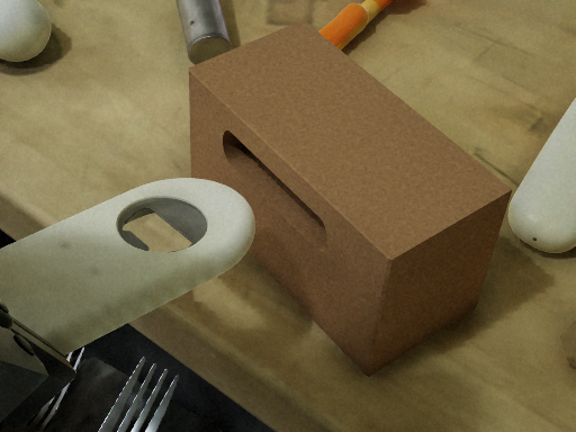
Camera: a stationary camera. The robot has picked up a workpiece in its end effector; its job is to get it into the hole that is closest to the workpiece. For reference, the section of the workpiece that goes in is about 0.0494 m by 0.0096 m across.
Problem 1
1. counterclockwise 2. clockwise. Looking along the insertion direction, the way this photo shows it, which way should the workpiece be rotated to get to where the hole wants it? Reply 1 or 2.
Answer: 2
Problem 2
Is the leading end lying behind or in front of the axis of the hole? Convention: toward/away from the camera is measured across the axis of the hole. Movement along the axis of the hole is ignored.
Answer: in front
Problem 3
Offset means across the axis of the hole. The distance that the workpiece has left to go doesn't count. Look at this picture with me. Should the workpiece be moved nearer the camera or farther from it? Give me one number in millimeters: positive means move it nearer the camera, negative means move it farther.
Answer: -1.4 mm
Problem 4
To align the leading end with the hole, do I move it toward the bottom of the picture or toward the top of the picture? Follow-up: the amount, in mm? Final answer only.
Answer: 2.1 mm down
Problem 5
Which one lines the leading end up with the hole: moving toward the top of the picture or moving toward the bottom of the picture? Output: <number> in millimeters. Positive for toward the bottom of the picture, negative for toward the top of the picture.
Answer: 2.1
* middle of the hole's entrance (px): [272, 189]
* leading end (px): [240, 198]
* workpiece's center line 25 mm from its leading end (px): [171, 232]
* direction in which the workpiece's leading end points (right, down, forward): [0.79, -0.41, 0.45]
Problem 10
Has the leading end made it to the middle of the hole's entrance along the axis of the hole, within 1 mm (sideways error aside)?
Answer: no
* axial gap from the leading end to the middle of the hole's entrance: 12.0 mm
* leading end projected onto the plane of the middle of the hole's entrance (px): [271, 182]
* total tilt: 0 deg
